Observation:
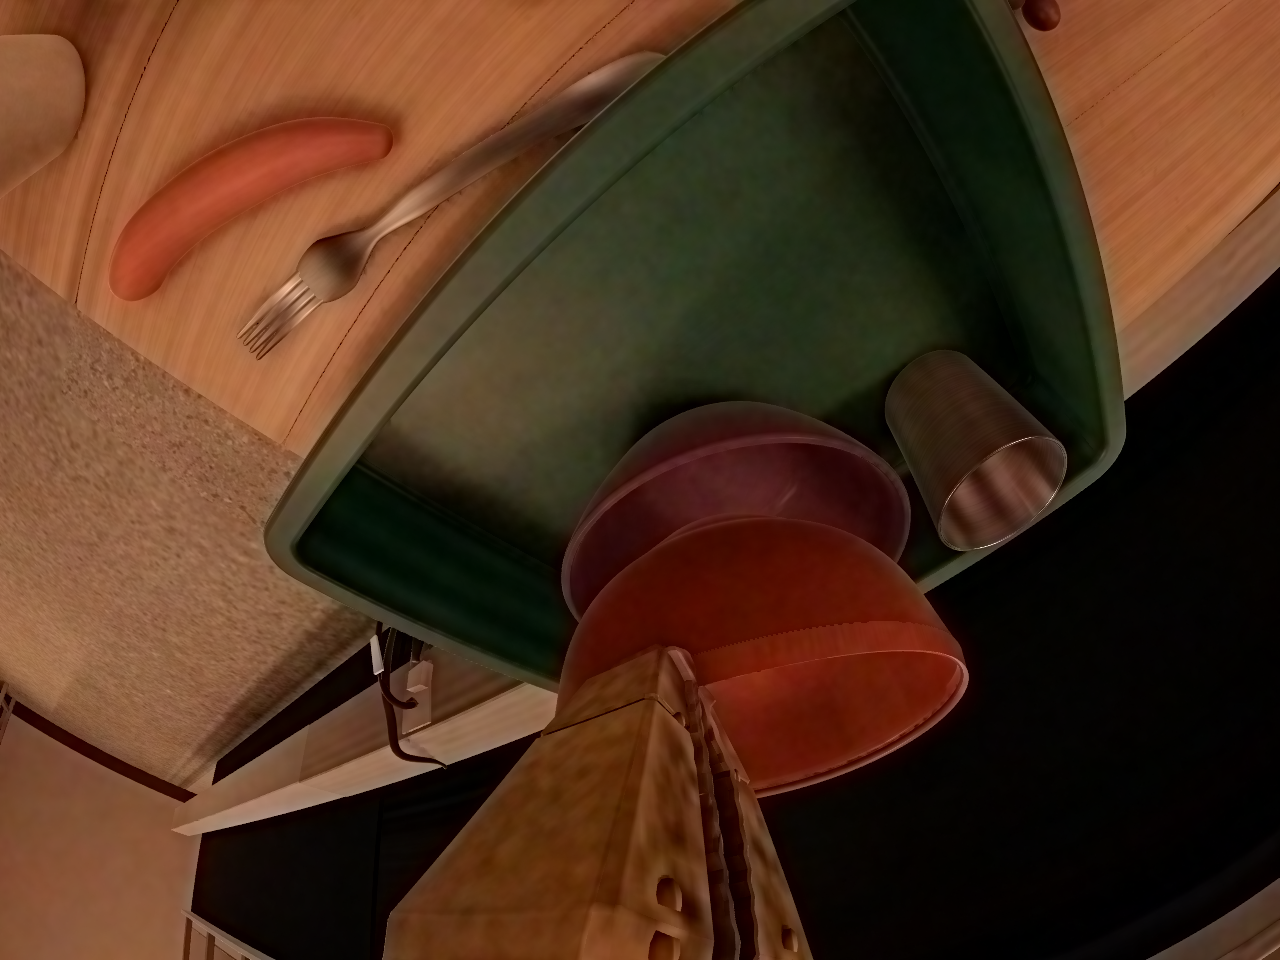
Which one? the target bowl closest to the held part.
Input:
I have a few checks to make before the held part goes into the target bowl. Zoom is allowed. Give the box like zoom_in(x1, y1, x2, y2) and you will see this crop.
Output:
zoom_in(370, 230, 1000, 860)
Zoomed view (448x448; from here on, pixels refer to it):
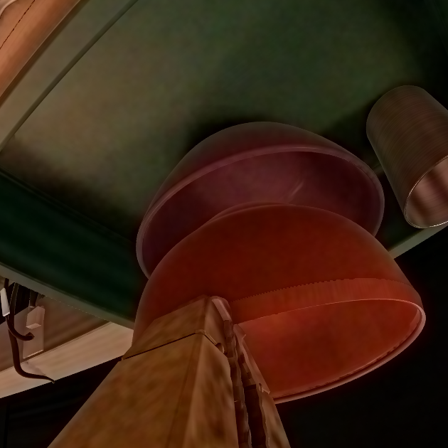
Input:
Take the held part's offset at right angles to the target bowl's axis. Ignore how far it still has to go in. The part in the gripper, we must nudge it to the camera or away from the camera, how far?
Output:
Away from the camera, 16.4 mm.
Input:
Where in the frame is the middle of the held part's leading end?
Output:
(252, 237)
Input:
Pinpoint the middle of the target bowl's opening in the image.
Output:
(266, 247)
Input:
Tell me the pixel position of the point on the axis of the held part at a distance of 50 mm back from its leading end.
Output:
(270, 314)
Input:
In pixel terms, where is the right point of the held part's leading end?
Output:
(307, 222)
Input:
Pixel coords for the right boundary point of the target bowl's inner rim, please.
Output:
(380, 214)
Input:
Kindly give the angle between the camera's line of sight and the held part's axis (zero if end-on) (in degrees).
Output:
54°
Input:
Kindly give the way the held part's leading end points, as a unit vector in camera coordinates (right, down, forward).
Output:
[-0.10, -0.69, 0.72]
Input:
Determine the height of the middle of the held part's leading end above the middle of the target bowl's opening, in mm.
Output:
2.2 mm
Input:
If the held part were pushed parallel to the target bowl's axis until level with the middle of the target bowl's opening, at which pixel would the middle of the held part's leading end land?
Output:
(251, 234)
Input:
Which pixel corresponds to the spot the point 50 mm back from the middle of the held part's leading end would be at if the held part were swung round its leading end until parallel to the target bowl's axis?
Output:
(270, 313)
